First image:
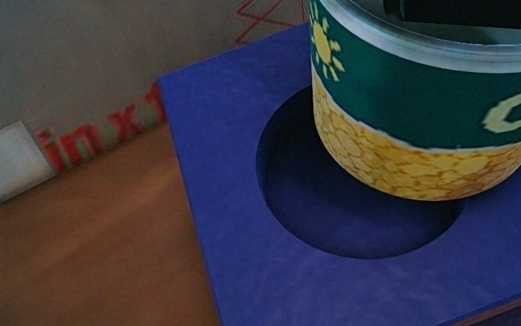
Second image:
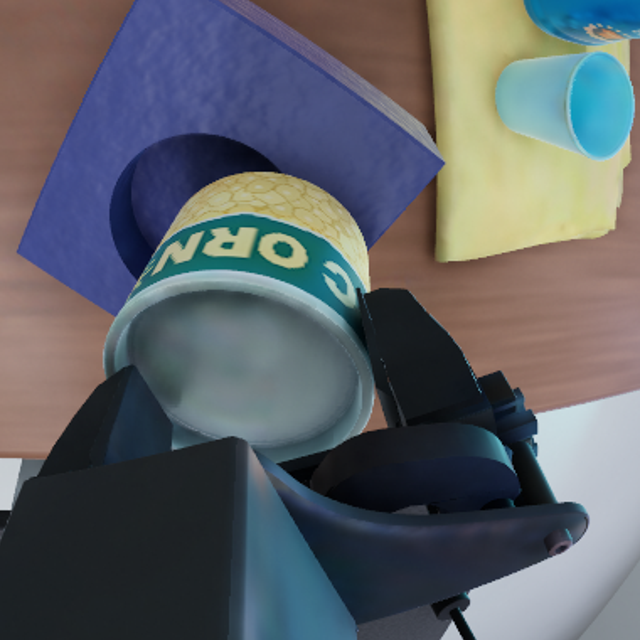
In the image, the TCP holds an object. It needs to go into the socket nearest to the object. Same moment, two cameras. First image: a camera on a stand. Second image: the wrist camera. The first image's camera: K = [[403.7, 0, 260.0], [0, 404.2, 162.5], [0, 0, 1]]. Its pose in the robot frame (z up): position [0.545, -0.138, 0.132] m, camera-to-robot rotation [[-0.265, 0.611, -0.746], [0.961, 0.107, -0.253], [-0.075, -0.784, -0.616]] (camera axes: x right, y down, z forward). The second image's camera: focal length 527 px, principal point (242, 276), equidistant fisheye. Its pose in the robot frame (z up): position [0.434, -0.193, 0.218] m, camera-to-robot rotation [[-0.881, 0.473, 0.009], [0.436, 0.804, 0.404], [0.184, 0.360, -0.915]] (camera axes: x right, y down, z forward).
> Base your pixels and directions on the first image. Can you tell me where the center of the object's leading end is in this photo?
(418, 106)
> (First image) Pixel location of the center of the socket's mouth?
(359, 154)
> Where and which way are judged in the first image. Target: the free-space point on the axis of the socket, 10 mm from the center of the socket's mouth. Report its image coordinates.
(360, 137)
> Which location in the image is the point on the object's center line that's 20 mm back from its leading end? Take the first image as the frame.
(432, 62)
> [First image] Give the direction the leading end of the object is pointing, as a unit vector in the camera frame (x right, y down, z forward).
[0.15, 0.48, 0.87]
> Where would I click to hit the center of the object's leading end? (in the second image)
(266, 265)
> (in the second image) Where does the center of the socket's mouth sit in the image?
(203, 231)
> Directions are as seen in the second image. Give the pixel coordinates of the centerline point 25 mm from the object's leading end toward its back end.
(255, 311)
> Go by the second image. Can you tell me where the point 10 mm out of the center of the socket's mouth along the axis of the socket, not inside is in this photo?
(196, 245)
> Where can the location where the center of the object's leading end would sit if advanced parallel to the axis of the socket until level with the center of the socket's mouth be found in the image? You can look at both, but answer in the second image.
(268, 256)
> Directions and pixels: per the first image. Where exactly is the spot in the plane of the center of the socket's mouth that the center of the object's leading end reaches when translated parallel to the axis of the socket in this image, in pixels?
(415, 117)
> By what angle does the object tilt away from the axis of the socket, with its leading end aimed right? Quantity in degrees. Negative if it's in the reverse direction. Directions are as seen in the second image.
-1
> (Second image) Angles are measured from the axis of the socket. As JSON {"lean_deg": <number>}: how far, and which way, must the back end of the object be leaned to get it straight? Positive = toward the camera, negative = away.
{"lean_deg": 2}
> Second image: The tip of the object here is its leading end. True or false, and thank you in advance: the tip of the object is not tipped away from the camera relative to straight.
True
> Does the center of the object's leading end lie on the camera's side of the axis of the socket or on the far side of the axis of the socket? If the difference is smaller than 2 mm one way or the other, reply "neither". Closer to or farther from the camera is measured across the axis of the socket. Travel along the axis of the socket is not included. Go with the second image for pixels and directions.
neither
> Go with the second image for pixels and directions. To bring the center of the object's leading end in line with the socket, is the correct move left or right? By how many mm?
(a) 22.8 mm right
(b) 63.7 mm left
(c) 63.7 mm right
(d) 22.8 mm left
d
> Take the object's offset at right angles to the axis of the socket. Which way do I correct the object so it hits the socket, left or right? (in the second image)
left
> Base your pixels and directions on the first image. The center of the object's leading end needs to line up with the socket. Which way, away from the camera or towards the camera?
towards
